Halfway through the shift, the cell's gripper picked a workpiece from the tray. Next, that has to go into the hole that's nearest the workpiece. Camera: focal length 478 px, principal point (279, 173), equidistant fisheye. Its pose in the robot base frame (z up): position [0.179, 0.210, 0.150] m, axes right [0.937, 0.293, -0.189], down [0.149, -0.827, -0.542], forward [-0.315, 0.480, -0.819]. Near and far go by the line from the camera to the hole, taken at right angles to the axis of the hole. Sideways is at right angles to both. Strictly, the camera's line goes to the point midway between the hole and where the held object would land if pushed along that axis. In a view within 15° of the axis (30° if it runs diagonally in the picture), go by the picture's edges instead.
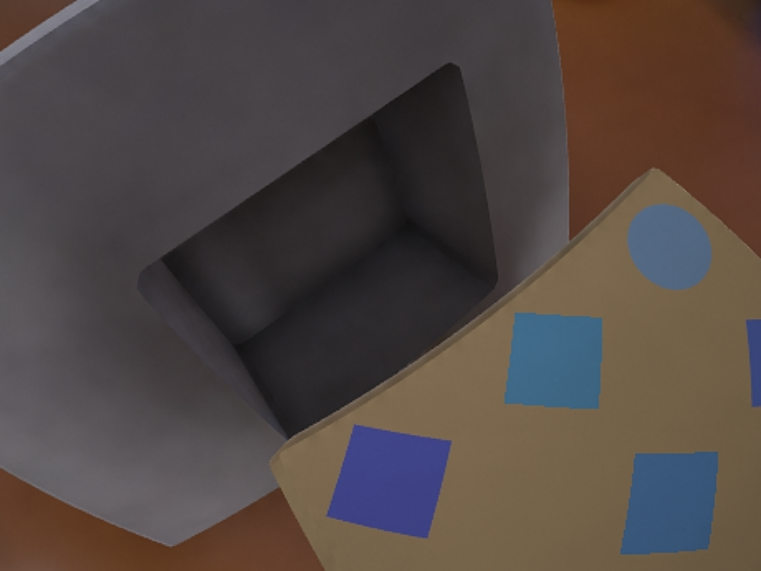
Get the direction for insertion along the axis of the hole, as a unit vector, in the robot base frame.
[-0.71, 0.57, -0.40]
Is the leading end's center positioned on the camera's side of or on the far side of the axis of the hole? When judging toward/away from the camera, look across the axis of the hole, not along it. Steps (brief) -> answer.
Leading end at (480, 370), hole at (369, 288)
Gap along the axis ≈ 21.1 mm
Pushed straight in, it lands at (395, 294)
Its miss has a component of 23.2 px away from the camera
Scale that way ≈ 3.65 px/mm
Offset = 23.2 / 3.65 = 6.4 mm
Final answer: far side
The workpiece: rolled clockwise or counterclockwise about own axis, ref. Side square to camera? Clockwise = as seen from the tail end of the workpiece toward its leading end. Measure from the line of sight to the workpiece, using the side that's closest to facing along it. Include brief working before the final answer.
Across its leading end, its midline runs from (322, 472) to (604, 265)
Square to the camera, that would run from (334, 473) to (610, 248)
So it's rolled about 13° clockwise
Final answer: clockwise
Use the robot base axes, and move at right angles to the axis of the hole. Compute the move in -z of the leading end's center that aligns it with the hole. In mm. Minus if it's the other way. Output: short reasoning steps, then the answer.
Move down in the image ≈ 2.1 mm, along [-0.52, -0.82, -0.24]
Move away from the camera ≈ -6.4 mm, along [0.47, -0.04, -0.88]
z: 2.1 × -0.24 + -6.4 × -0.88 = 5.1 mm
Final answer: -5.1
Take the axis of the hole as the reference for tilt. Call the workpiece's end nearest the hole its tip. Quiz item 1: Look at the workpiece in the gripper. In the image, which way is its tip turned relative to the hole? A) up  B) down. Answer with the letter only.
A
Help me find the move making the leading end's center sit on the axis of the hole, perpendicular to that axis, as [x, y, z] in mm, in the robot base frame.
[-4.1, -1.5, 5.1]
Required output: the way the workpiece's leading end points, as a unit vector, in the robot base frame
[-0.70, 0.69, -0.18]
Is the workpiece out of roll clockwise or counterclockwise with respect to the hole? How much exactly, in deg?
counterclockwise, 1°
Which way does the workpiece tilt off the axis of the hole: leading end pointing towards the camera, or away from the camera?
towards
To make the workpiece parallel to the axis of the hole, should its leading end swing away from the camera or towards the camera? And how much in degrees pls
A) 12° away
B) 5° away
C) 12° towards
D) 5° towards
A
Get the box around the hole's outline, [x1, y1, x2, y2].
[127, 56, 499, 446]
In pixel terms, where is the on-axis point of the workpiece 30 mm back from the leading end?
(602, 529)
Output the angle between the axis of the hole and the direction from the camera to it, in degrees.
51°
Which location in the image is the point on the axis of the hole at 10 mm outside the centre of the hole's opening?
(407, 323)
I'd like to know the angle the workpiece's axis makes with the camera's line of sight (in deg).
79°
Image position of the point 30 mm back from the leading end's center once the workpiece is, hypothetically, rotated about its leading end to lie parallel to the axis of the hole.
(634, 506)
